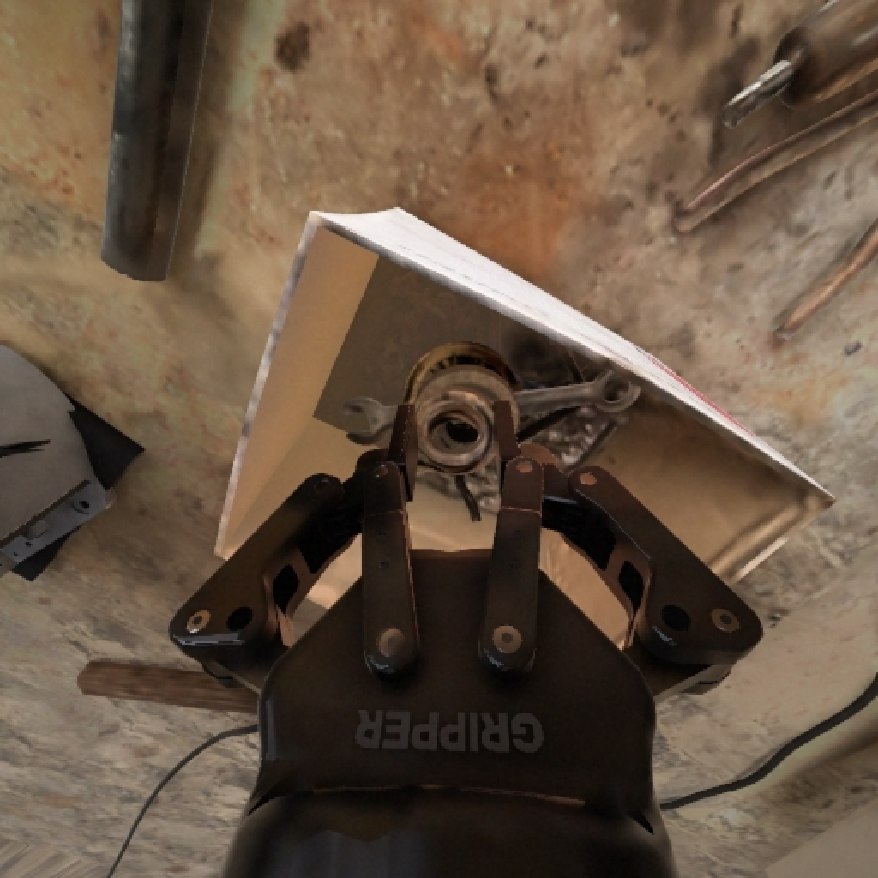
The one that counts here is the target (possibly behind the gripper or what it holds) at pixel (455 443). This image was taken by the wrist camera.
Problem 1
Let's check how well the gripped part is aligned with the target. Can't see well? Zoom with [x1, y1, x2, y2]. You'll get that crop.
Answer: [350, 320, 560, 530]
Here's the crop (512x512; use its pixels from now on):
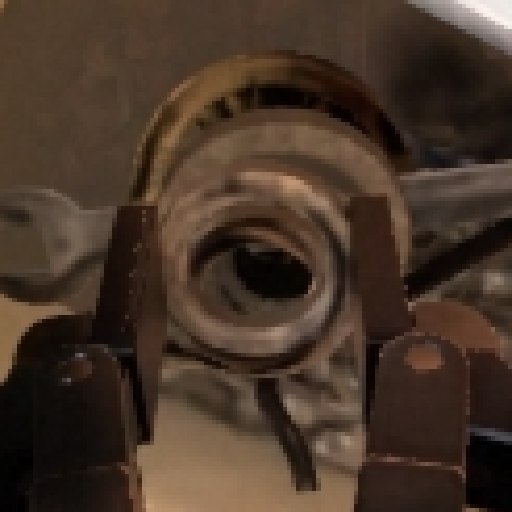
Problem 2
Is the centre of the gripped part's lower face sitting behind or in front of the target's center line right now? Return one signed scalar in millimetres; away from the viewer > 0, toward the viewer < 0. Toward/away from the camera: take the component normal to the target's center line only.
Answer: -19.1
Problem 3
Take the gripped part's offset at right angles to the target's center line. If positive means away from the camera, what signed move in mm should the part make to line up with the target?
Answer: +19.1 mm
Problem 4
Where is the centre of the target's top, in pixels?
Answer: (256, 300)
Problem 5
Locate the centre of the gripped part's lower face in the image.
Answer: (256, 254)
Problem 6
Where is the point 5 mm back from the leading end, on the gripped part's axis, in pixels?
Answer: (256, 267)
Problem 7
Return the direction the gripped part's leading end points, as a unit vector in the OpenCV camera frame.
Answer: [0.05, -0.48, 0.88]
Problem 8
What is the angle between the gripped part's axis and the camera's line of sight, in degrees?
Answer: 27
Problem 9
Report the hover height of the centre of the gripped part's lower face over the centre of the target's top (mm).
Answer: 16.1
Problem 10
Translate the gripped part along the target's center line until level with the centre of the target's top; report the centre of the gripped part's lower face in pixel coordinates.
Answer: (257, 215)
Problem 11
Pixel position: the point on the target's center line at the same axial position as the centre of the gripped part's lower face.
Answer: (255, 343)
